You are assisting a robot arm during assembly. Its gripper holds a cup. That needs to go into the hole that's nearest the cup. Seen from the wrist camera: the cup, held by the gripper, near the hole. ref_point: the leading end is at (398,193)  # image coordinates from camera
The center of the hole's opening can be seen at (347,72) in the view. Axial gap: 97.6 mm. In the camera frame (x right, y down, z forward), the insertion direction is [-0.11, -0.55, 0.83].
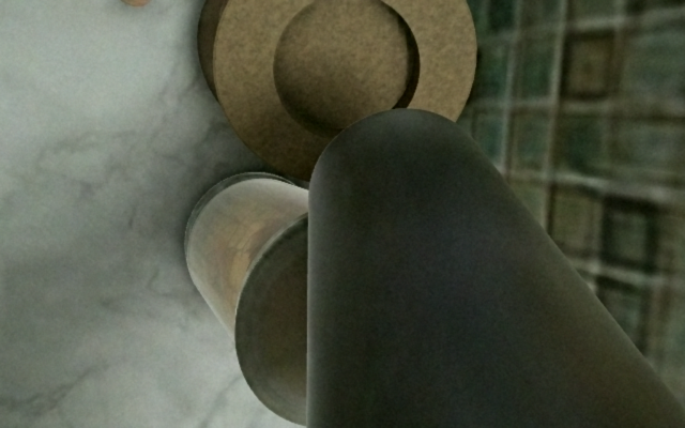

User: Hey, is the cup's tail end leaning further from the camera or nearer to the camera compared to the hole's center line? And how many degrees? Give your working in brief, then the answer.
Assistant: If it were straight, the cup would be seen about 33° from end-on
It's seen about 32° from end-on
Its tail end leans 33 - 32 = 1° nearer to the camera, so its leading end points further from the camera
So: 1 degree nearer

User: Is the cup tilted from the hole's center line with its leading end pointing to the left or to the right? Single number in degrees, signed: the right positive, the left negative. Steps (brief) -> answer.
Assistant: Leading end at (398,193)
50 mm back along its center line: (425,273)
If it were straight, that would be at (427,275)
The difference has a component of 1.2 px to the left
At about 3.15 px/mm, that's 1.2 / 3.15 = 0.4 mm
Its tail end leans asin(0.4 / 50) = 0° that way
So: 0

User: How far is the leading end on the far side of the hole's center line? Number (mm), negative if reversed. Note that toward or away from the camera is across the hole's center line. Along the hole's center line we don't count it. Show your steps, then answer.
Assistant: Leading end at (398,193), hole at (347,72)
Gap along the axis ≈ 97.6 mm
Pushed straight in, it lands at (363,95)
Its miss has a component of 27.5 px further from the camera
Scale that way ≈ 1.84 px/mm
Offset = 27.5 / 1.84 = 14.9 mm
So: 14.9
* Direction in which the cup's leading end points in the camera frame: [-0.10, -0.53, 0.84]
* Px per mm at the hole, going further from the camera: 1.9
